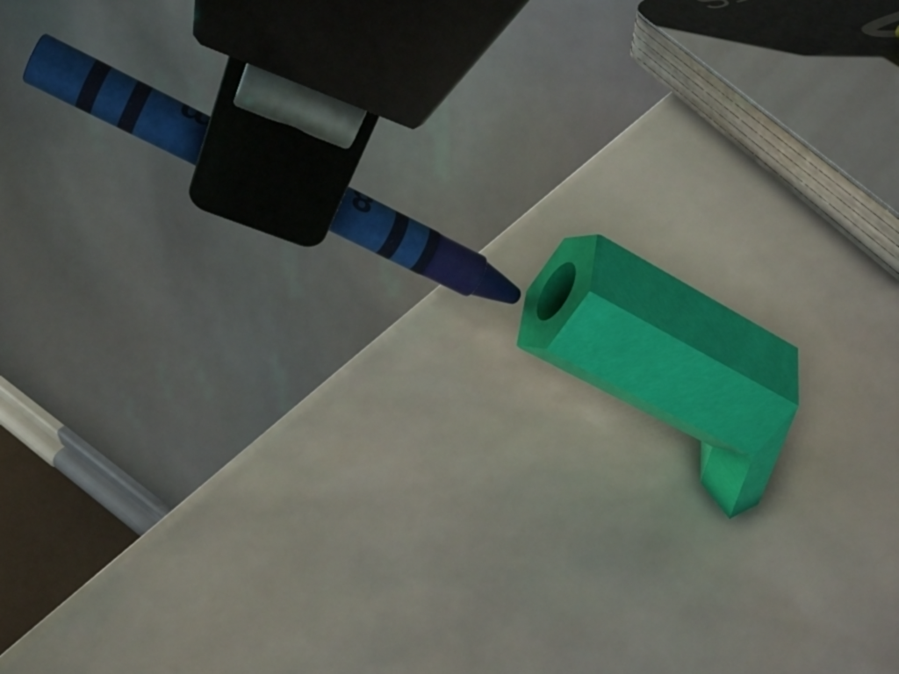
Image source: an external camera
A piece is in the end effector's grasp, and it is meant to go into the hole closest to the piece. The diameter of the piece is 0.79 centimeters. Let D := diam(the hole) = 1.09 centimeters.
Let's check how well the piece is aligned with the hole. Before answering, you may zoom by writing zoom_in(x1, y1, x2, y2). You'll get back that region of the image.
zoom_in(400, 170, 640, 410)
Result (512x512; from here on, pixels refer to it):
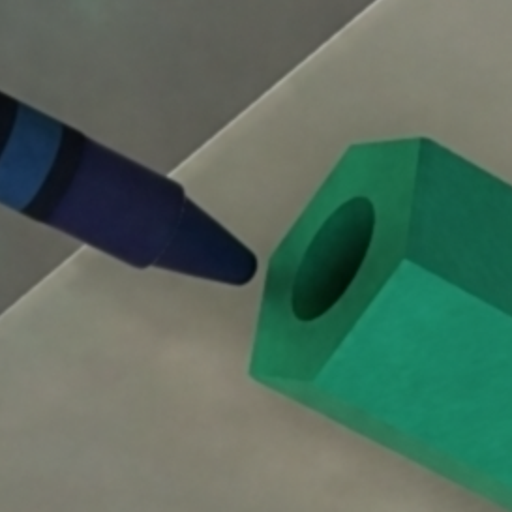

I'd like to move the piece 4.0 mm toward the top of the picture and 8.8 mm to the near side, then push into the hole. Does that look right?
Yes. It's already straight, so go ahead.

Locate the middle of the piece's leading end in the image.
(253, 273)

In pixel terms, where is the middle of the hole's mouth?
(332, 258)

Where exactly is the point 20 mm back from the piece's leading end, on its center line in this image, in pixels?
(42, 168)

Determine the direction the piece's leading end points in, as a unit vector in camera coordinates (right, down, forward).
[0.86, 0.40, 0.32]

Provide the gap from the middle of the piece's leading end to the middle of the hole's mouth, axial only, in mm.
1.8 mm

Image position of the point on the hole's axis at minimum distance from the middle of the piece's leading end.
(314, 248)

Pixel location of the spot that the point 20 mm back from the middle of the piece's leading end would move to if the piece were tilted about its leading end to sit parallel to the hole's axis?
(45, 163)

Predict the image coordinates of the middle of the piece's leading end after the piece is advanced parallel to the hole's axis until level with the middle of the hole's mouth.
(271, 282)
